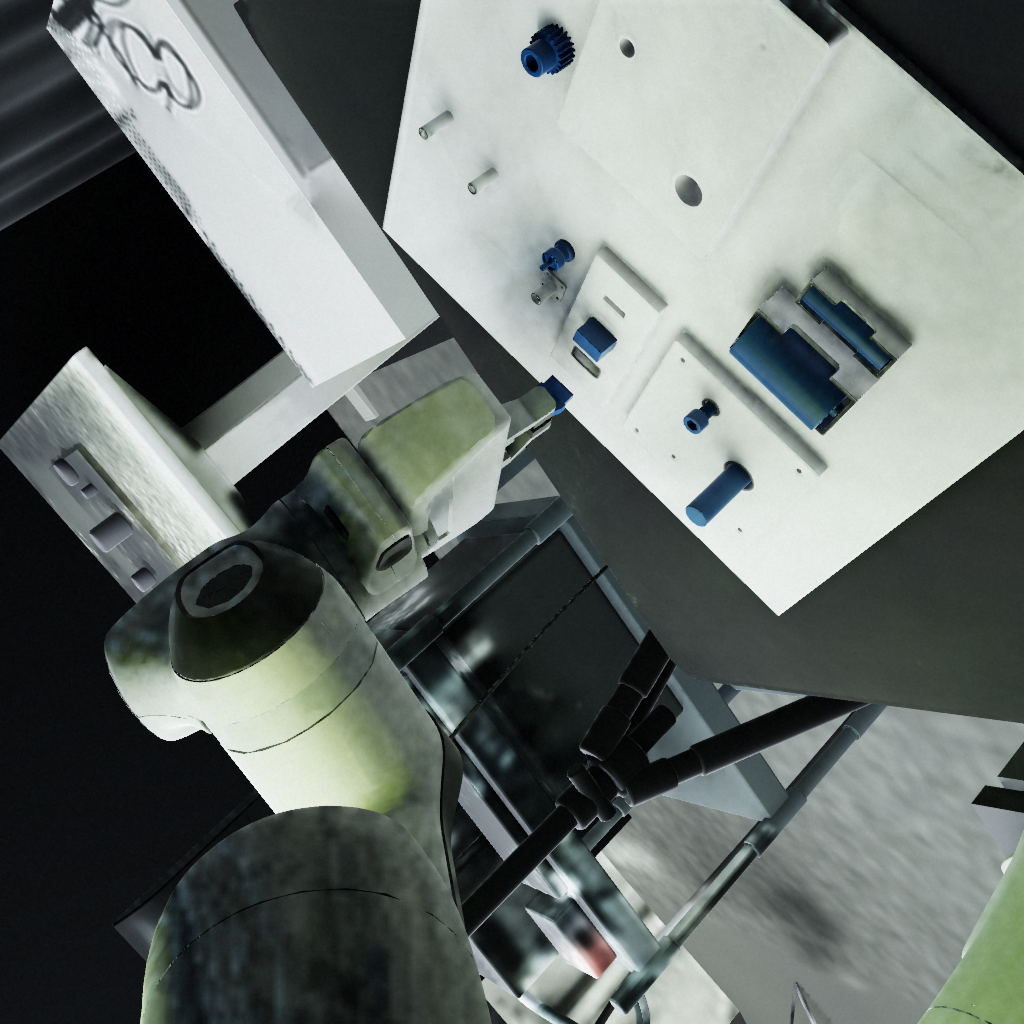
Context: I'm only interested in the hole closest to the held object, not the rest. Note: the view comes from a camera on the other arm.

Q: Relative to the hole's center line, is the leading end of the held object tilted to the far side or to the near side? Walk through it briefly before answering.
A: If it were straight, the held object would be seen about 61° from end-on
It's seen about 72° from end-on
Its rear end leans 72 - 61 = 11° to the far side, so its leading end points to the near side
Answer: near side
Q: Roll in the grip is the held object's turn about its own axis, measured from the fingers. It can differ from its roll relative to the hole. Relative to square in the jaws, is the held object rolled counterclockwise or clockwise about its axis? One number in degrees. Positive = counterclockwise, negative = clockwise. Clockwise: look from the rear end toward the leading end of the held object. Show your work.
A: Across its leading end, its midline runs from (552, 376) to (573, 396)
Square in the fingers, that would run from (552, 376) to (573, 396)
So it's rolled about 0°
Answer: 0
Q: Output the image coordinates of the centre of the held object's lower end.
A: (562, 386)
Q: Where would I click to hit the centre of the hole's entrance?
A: (585, 362)
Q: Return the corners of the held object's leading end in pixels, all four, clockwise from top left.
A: (552, 374), (573, 394), (572, 398), (551, 378)
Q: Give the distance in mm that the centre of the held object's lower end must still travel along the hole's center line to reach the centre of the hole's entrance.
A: 23.0 mm
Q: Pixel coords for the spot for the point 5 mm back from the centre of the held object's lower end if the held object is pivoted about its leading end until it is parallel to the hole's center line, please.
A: (557, 390)
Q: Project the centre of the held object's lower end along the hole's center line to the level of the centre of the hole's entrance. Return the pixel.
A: (587, 365)
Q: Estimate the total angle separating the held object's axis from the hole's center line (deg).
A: 12 deg
